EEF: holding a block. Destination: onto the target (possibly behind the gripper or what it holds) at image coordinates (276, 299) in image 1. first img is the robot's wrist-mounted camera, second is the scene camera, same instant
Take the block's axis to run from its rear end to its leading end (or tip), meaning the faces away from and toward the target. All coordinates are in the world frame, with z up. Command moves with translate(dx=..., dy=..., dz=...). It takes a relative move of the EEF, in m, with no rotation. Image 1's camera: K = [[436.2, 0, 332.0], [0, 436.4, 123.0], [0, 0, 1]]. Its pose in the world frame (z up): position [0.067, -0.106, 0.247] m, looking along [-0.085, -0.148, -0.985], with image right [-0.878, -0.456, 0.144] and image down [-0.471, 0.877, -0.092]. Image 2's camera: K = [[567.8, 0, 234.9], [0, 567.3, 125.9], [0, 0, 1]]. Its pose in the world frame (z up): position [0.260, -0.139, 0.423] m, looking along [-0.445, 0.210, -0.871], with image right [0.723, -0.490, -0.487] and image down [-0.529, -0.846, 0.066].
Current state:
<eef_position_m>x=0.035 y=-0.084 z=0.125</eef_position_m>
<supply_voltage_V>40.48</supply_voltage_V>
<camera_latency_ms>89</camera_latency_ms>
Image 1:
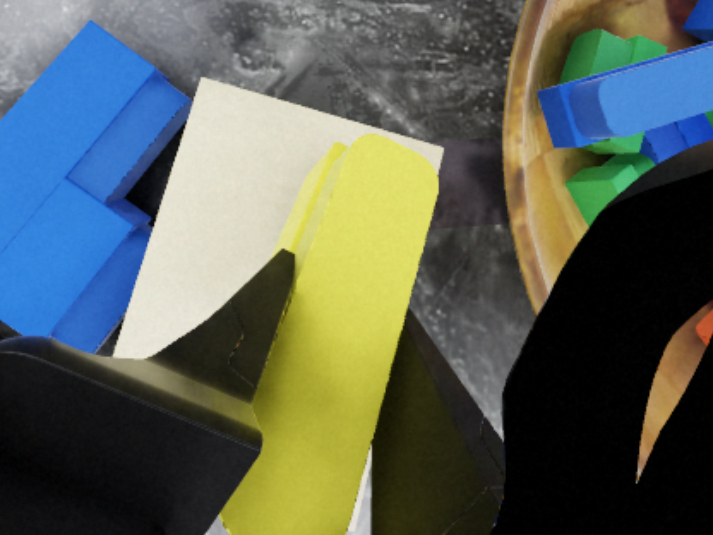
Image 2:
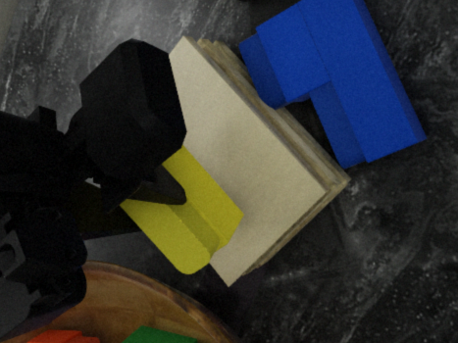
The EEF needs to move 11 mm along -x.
translate(dx=-0.011, dy=0.000, dz=0.000)
